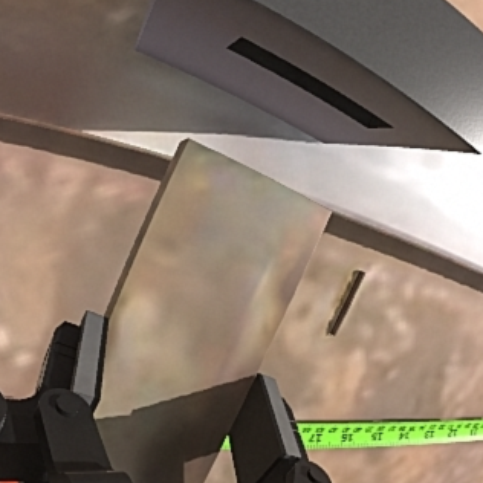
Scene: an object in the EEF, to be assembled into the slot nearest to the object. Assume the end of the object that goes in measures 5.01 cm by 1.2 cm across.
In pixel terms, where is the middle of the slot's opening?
[312, 85]

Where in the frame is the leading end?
[258, 175]

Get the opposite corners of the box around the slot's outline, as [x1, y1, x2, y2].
[225, 36, 394, 128]

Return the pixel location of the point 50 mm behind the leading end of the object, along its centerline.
[192, 325]

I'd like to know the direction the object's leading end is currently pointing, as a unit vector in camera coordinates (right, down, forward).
[0.40, -0.90, -0.15]

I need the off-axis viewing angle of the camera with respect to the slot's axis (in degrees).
73°

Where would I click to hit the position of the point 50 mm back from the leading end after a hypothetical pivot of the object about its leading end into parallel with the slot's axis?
[191, 321]

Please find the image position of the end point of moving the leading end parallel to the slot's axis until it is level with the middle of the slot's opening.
[302, 80]

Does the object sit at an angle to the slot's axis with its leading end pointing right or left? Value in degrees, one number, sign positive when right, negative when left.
-1

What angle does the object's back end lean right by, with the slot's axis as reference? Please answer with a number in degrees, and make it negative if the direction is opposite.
1

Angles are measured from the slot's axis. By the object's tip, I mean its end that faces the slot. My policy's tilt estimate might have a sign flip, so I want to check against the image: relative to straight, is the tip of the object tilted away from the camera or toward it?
The tip is tilted away from the camera.
